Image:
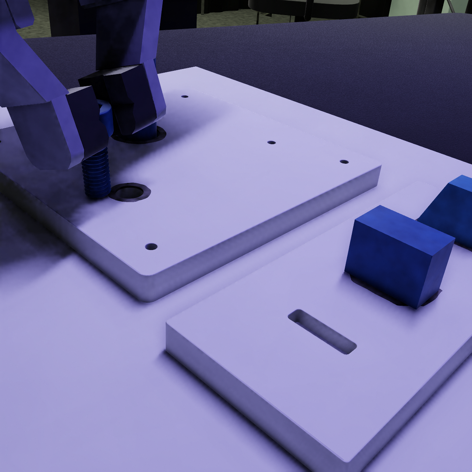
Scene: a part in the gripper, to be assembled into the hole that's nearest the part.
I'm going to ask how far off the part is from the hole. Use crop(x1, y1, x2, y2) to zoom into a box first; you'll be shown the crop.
crop(20, 90, 170, 240)
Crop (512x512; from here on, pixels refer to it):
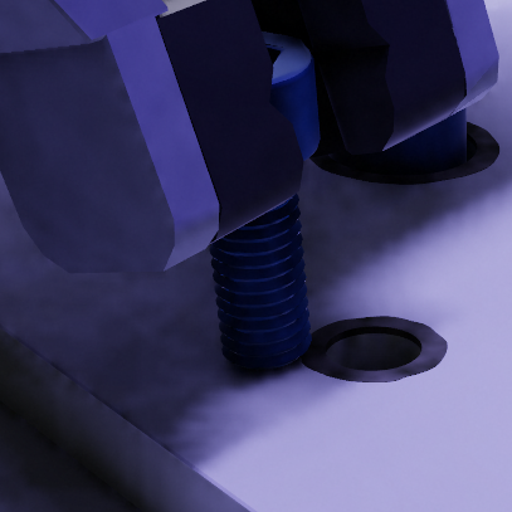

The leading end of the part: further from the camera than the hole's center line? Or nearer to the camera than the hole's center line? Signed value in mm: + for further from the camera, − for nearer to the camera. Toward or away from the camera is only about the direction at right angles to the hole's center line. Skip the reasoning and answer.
0

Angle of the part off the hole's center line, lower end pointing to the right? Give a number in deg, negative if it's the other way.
2

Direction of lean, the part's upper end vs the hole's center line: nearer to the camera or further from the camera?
Nearer

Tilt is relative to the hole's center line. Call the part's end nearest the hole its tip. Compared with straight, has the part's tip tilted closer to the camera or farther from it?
Farther from the camera.

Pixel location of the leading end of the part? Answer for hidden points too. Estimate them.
x=267, y=348

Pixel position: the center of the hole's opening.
x=373, y=348

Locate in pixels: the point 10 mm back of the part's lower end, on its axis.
x=256, y=250

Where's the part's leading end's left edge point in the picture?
x=221, y=351

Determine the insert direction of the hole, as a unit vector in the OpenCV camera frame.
[-0.06, 0.85, 0.53]

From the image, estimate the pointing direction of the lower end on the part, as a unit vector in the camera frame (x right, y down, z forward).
[-0.05, 0.81, 0.58]

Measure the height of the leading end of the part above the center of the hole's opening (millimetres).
1 mm

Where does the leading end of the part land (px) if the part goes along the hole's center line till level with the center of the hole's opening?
x=267, y=354
